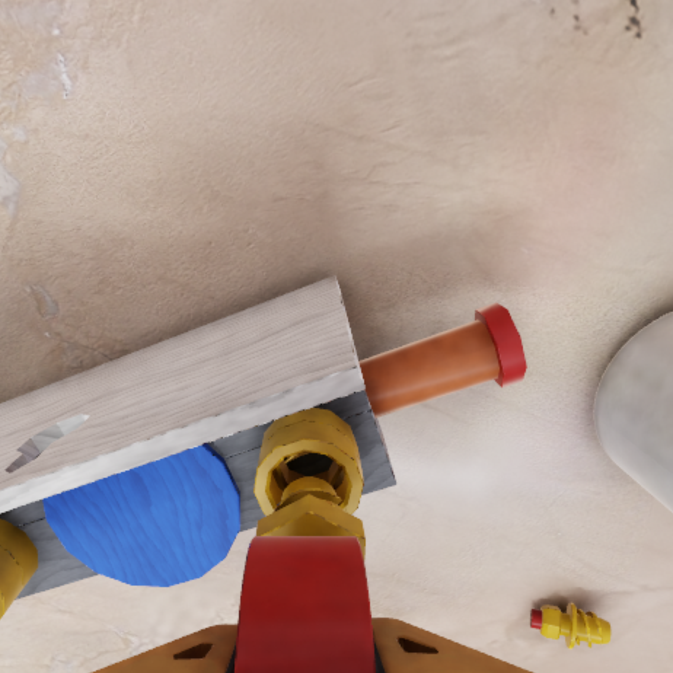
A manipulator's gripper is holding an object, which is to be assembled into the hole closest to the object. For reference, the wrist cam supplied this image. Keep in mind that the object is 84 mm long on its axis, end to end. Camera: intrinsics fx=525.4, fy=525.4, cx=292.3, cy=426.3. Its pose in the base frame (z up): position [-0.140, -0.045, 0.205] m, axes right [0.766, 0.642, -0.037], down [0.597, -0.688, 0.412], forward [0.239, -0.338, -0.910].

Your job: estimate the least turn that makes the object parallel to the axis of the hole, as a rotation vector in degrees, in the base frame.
[2, 0, 0]

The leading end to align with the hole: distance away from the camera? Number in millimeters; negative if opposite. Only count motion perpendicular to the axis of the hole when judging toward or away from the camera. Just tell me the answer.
-2.8

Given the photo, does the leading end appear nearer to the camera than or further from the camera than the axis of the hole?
further

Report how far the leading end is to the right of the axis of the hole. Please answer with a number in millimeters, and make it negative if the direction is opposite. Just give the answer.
0.3

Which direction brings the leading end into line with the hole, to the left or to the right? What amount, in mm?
left, 0.3 mm

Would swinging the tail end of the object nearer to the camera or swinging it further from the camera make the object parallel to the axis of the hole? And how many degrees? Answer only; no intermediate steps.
further, 1 degree

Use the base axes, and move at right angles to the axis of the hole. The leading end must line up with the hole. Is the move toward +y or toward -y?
+y

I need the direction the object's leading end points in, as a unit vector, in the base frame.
[0.00, -0.03, -1.00]

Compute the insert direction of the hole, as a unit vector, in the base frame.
[0.00, 0.00, -1.00]

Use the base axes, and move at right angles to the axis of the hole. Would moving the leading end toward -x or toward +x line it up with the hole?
-x
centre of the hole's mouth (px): [308, 488]
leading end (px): [309, 497]
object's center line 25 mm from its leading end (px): [310, 554]
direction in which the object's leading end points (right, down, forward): [0.02, -0.39, 0.92]
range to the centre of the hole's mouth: 14.3 cm
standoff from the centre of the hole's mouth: 0.2 mm
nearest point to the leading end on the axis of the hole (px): [308, 488]
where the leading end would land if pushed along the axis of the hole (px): [309, 497]
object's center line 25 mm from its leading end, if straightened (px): [308, 556]
